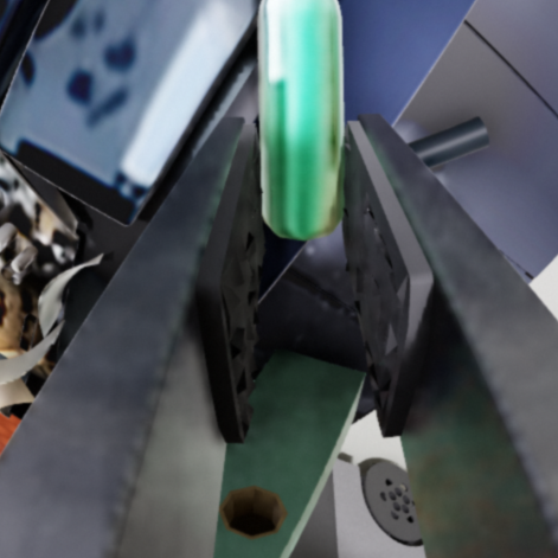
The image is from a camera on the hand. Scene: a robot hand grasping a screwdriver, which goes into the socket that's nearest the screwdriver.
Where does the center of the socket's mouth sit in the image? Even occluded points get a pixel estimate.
x=252, y=511
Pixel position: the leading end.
x=303, y=226
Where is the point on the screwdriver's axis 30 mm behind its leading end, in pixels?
x=300, y=52
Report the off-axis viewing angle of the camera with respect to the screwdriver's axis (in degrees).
65°
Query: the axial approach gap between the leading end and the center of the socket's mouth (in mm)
113 mm
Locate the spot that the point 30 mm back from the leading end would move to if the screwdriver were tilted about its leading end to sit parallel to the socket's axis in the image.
x=318, y=54
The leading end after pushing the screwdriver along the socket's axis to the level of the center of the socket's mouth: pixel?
x=271, y=513
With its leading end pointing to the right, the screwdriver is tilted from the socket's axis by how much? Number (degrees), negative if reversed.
+6
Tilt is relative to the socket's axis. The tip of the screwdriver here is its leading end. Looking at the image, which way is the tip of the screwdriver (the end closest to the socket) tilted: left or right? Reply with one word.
right
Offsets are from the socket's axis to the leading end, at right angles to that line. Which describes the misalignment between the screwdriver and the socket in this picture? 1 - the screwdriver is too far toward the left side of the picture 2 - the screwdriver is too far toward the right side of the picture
2
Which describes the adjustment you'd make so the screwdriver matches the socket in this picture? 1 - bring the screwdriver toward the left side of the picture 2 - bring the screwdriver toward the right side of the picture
1
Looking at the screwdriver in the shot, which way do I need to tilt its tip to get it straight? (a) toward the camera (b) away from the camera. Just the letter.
b
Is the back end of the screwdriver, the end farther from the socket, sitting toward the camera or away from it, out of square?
Away from it
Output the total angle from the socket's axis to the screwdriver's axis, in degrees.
7°
